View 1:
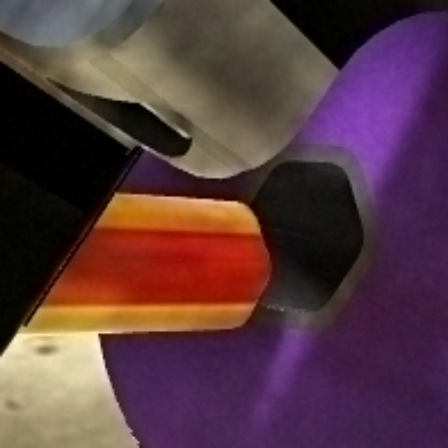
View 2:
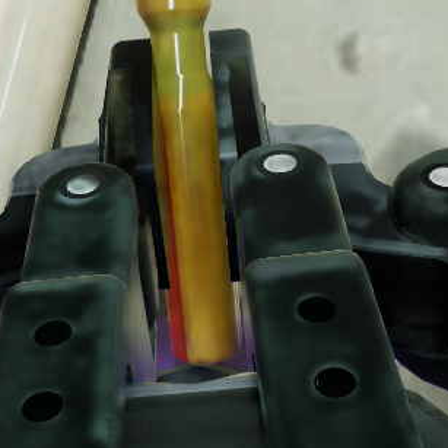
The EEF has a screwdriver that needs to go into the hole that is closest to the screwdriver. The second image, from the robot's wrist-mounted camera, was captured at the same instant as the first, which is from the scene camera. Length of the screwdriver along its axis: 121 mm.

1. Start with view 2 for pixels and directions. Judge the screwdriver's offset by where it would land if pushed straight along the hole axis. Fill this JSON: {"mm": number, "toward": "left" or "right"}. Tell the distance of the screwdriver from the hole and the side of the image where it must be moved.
{"mm": 3.1, "toward": "left"}

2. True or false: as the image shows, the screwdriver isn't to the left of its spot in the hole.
True

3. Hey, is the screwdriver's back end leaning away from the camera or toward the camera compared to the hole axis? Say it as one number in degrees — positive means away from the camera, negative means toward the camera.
7

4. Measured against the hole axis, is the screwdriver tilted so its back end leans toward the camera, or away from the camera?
Away

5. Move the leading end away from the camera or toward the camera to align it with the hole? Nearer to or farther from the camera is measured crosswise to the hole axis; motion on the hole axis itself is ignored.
Toward

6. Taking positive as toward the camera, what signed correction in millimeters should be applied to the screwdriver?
+4.6 mm
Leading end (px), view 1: (229, 263)
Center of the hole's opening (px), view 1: (298, 236)
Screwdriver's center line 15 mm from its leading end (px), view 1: (96, 262)
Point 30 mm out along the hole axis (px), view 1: (30, 174)
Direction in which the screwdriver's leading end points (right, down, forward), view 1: [0.68, -0.05, 0.73]
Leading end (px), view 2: (208, 354)
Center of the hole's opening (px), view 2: (192, 389)
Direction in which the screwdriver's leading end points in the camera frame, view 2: [0.09, 0.97, 0.22]
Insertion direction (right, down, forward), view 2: [0.08, 0.94, 0.34]
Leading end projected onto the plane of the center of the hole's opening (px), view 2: (209, 372)
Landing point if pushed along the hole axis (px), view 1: (255, 269)

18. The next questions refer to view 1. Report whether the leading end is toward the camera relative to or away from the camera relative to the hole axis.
Away

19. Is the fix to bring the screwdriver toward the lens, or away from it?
Toward the lens, 4.1 mm.
